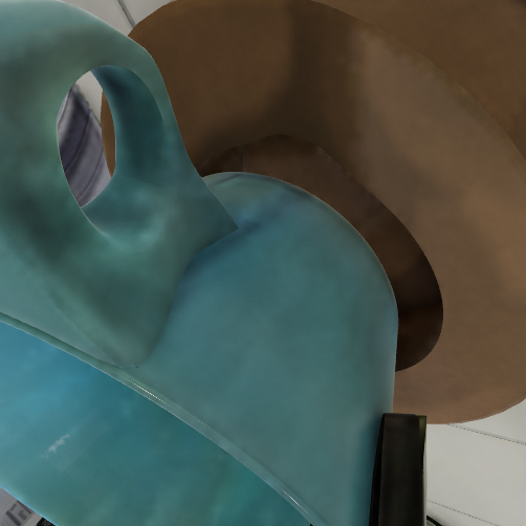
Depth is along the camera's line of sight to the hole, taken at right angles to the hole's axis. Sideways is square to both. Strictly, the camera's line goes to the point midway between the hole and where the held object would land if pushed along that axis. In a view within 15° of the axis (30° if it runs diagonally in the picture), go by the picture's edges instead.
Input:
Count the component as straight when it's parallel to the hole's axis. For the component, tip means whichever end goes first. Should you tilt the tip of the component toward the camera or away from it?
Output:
toward
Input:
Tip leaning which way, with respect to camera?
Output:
Away from the camera.
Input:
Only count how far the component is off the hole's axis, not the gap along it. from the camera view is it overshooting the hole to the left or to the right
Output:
to the left
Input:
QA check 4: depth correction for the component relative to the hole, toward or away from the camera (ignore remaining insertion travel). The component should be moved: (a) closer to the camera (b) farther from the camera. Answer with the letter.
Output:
b
